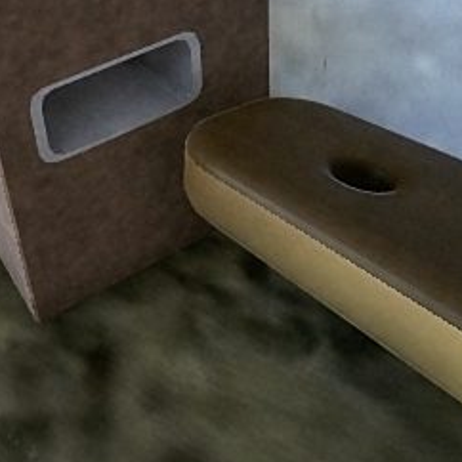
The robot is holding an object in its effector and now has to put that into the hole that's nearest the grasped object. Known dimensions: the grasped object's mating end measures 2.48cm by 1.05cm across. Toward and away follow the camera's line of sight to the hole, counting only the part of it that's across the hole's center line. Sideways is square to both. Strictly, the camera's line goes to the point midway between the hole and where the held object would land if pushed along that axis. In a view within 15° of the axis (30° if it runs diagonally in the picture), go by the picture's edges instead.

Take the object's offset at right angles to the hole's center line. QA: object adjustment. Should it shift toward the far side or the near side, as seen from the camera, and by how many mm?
Near side, 11.7 mm

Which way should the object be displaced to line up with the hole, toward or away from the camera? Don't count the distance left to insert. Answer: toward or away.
toward

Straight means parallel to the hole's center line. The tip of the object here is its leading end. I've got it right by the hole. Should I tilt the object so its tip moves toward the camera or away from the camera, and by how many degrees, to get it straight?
Tip away from the camera, 4°

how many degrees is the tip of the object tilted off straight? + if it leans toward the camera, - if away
+4°

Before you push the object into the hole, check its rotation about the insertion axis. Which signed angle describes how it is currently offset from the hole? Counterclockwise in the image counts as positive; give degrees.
-9°

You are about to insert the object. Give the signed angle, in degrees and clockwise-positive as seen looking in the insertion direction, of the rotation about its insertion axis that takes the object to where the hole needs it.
-9°

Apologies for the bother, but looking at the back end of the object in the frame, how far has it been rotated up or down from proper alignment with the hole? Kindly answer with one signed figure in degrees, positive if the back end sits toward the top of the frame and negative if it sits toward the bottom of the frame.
+3°
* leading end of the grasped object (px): [223, 134]
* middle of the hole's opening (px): [121, 96]
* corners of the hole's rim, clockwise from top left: [38, 94], [189, 34], [194, 98], [51, 160]
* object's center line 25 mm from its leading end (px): [408, 239]
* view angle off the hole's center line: 43°
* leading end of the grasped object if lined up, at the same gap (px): [159, 124]
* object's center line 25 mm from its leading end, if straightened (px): [394, 246]
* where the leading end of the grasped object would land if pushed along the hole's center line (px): [182, 107]
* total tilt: 5°
